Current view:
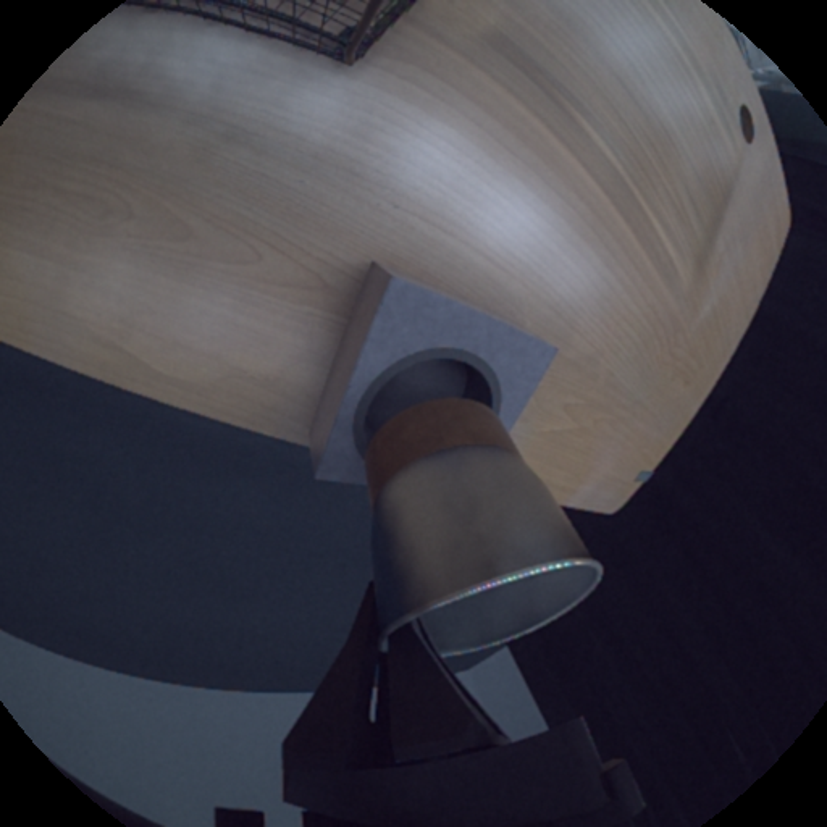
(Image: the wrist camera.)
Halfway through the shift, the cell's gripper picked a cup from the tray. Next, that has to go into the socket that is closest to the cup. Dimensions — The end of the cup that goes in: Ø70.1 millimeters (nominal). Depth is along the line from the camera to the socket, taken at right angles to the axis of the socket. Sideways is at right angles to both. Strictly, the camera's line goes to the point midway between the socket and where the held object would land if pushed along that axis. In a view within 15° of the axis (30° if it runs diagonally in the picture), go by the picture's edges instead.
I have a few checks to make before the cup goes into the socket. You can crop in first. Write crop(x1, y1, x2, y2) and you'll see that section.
crop(250, 210, 690, 650)
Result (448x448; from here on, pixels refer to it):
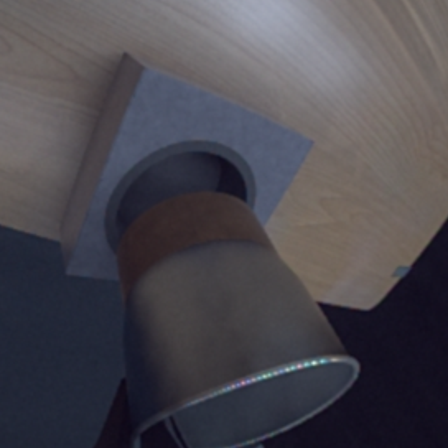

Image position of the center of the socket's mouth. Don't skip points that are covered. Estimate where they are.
(185, 215)

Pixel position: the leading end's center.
(190, 252)

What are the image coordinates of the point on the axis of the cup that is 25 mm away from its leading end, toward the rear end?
(205, 293)

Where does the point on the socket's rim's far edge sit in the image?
(207, 255)

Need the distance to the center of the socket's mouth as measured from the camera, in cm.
18.2 cm

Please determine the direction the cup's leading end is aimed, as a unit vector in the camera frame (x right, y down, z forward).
[-0.19, -0.60, 0.78]

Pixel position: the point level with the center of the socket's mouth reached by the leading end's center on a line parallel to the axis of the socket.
(173, 221)

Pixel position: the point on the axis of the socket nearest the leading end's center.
(203, 245)

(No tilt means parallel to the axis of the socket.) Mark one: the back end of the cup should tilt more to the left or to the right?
right

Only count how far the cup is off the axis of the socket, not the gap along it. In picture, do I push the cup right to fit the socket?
Yes

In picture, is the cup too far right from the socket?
No
